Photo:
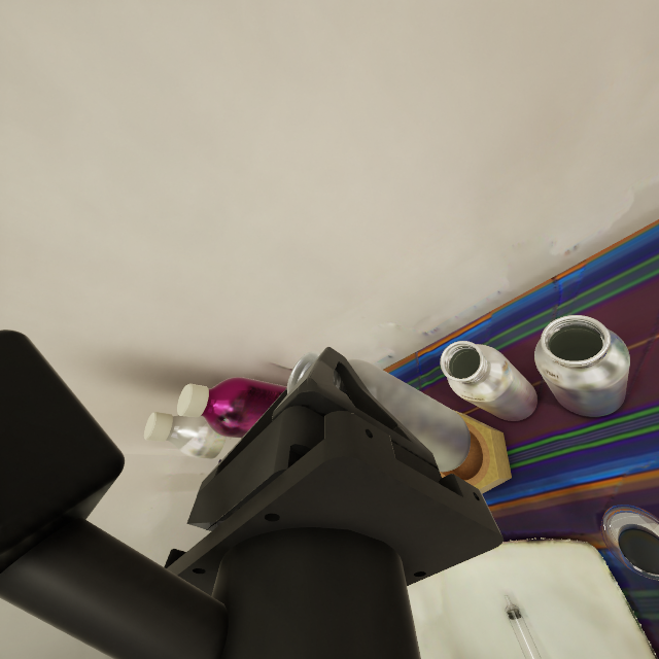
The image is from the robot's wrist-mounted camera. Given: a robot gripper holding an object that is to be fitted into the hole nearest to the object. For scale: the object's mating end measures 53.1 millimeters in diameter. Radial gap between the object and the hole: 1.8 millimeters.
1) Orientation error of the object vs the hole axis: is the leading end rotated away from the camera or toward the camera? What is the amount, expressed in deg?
Toward, 5°
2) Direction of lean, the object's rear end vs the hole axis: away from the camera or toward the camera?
Away
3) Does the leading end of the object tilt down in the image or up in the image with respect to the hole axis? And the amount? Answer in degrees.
Down, 8°
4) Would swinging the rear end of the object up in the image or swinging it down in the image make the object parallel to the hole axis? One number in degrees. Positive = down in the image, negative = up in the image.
+8
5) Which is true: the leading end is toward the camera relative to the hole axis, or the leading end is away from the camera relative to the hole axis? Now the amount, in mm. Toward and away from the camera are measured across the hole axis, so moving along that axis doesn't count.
Toward, 23 mm
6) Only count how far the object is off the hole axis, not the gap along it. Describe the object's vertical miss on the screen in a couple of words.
Too far up
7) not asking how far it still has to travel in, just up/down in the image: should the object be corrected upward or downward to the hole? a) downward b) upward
a
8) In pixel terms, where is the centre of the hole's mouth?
[454, 451]
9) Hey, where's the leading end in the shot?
[440, 438]
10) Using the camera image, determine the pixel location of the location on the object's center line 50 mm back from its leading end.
[406, 423]
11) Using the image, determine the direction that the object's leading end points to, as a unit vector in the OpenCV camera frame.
[0.74, 0.43, 0.52]
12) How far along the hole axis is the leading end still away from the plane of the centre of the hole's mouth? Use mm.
Unclear at this size: about 80 to 117 mm. A closer look would settle it.
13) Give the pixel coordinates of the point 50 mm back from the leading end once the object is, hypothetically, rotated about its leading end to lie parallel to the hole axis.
[410, 433]
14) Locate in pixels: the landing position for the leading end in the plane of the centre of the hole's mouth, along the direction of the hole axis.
[476, 444]
